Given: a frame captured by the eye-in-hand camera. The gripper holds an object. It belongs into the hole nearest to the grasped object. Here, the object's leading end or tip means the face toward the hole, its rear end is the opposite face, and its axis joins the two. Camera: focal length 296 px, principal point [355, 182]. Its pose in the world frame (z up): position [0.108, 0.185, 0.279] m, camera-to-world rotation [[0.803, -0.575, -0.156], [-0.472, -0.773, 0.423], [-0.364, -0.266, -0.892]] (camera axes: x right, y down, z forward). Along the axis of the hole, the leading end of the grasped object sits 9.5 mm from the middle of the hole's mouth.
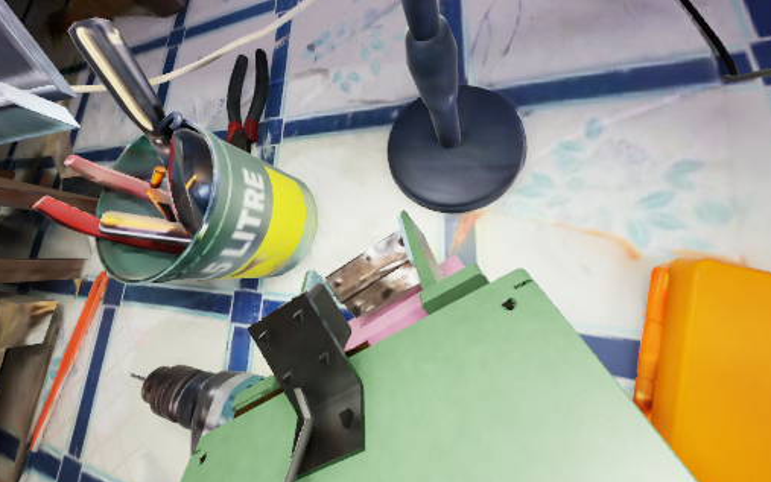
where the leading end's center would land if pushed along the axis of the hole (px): [404, 306]
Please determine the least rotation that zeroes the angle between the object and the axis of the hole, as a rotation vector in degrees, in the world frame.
[2, 0, 1]
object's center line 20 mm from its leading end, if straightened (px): [379, 274]
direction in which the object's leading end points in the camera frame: [0.58, 0.81, 0.09]
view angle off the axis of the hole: 60.7°
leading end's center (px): [396, 296]
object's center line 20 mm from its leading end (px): [380, 273]
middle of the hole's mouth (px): [401, 301]
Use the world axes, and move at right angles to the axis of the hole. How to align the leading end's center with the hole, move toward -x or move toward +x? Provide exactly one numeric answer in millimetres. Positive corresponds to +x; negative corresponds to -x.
-1.9
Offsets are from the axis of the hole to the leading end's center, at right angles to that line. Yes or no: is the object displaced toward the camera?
Yes
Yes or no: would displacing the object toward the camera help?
No
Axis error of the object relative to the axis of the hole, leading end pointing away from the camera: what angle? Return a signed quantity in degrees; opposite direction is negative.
-1.5
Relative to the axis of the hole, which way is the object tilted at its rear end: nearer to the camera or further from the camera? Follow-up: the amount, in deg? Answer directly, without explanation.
1.5° further
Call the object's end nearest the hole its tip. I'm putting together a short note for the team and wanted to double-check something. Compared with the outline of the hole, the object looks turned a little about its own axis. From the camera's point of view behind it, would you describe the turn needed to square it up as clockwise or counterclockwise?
Counterclockwise
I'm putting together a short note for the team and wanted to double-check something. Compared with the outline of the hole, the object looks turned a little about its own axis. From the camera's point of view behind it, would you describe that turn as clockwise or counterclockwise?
Clockwise
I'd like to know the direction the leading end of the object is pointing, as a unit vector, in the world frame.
[-0.02, -0.86, -0.51]
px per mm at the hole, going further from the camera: 0.7
